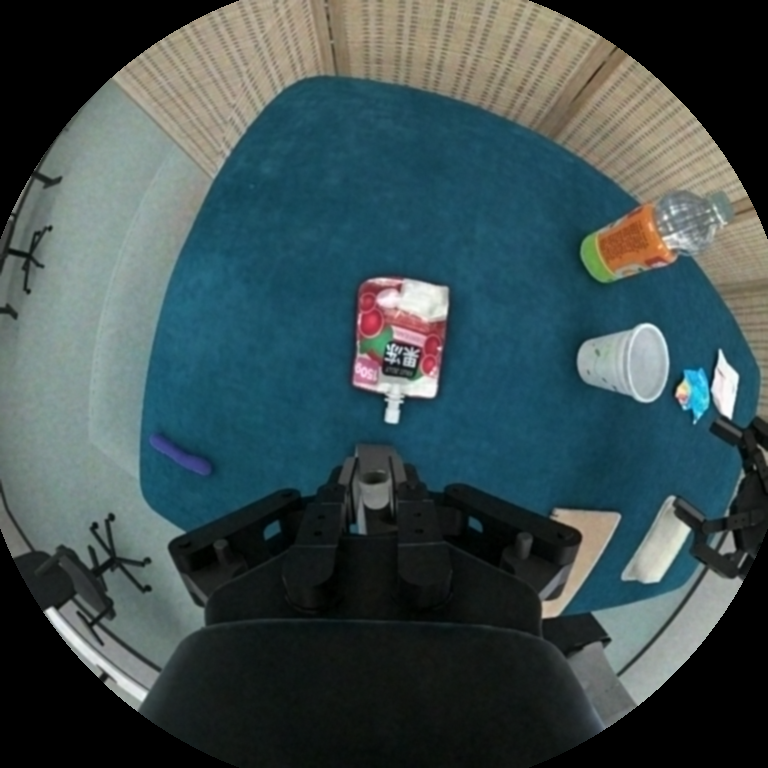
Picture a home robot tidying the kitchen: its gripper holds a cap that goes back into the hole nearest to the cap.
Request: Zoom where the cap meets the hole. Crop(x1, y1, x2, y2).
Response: crop(320, 460, 430, 570)
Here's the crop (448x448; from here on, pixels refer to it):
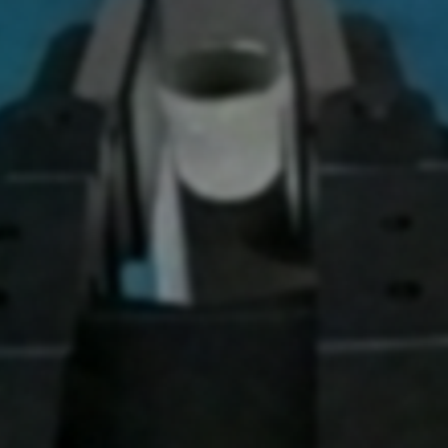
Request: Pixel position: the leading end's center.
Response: (230, 175)
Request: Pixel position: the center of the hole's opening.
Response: (308, 227)
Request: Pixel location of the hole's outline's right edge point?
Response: (384, 233)
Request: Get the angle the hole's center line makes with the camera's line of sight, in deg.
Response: 59°
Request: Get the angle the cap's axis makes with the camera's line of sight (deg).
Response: 56°
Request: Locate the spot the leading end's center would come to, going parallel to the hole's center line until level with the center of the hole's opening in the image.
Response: (227, 203)
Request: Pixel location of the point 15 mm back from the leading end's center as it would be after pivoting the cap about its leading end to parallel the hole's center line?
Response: (239, 78)
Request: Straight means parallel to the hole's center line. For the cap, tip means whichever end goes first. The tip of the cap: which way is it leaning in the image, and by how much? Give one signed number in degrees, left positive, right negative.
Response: -8°
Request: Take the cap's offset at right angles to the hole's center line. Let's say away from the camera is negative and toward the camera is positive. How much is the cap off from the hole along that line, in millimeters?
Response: -4.1 mm
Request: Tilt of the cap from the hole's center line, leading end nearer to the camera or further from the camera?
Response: further
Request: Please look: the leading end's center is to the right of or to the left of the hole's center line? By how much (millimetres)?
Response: left, 11.4 mm
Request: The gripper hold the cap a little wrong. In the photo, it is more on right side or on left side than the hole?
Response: Left side
